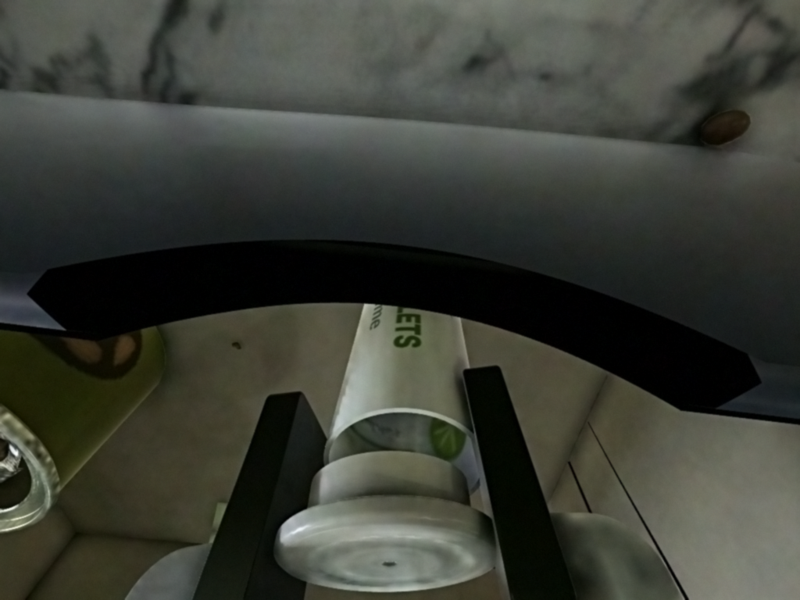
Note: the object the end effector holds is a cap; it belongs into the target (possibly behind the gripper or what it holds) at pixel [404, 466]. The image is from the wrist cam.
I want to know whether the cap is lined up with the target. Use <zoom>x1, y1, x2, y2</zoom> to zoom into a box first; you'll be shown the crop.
<zoom>230, 290, 540, 600</zoom>
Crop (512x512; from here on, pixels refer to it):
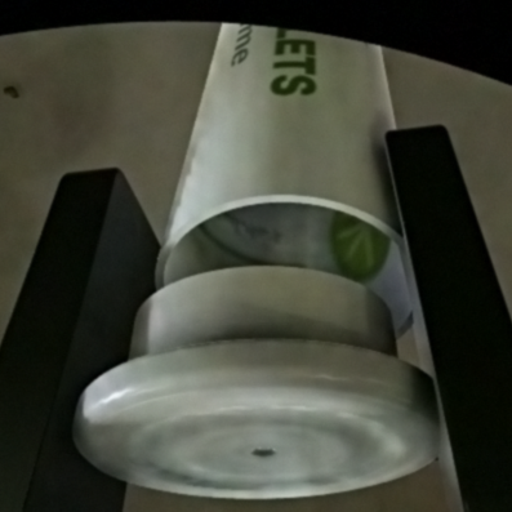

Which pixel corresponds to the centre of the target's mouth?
(288, 291)

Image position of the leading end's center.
(264, 330)

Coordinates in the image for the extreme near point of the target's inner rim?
(295, 201)

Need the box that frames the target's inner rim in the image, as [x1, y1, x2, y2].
[164, 201, 416, 365]

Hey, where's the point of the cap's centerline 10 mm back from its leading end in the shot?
(263, 441)

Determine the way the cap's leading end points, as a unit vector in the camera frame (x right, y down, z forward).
[-0.02, -0.64, 0.77]

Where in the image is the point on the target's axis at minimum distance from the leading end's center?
(287, 320)

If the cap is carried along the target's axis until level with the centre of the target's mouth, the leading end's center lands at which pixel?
(266, 301)

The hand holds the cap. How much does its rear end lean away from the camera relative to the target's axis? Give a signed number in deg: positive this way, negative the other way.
9.8

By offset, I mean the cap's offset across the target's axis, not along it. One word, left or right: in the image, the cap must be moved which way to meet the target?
right

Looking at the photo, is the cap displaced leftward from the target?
Yes

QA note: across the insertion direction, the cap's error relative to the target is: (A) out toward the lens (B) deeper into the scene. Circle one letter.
B

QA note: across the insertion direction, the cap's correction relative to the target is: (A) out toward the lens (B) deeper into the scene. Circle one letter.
A

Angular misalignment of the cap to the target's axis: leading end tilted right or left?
Left
